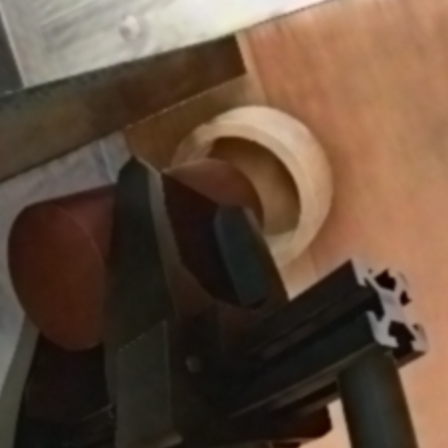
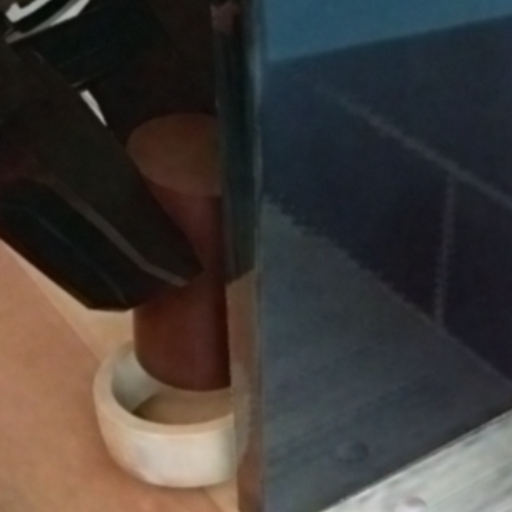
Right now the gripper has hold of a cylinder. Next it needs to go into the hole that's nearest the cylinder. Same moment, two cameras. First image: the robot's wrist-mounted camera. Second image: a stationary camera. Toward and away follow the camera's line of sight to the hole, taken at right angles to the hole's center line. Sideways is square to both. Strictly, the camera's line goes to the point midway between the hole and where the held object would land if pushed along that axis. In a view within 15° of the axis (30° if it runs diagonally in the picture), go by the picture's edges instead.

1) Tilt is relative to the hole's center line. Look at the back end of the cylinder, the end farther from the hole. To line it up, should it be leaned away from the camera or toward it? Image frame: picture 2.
Away

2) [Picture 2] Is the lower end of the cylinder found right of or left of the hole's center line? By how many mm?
right, 3 mm

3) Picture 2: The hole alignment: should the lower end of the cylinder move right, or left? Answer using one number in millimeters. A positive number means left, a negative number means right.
+3

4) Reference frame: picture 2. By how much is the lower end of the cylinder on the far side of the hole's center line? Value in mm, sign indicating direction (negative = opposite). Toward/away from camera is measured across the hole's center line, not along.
+2

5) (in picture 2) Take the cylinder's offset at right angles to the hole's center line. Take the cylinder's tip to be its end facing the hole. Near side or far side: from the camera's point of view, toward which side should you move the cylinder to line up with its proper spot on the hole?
Near side

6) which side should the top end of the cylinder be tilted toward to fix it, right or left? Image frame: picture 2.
left

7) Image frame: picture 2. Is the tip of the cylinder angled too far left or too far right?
Too far left

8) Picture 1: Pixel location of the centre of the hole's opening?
(236, 201)

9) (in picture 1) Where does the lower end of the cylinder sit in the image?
(214, 214)

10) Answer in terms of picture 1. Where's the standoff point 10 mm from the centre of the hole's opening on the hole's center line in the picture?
(218, 217)

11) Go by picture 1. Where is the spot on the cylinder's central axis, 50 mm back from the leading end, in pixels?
(56, 277)

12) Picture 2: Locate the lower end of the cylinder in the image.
(198, 348)

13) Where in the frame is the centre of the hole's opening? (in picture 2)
(189, 375)

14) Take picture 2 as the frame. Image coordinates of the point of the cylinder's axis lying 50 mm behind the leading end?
(205, 155)

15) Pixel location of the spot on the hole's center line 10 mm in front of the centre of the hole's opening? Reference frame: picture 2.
(183, 339)

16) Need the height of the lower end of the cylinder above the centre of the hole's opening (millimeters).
6 mm

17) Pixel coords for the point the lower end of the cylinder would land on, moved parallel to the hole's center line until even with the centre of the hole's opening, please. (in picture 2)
(201, 368)

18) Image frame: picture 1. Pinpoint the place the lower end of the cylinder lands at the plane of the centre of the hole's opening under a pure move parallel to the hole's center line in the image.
(225, 205)
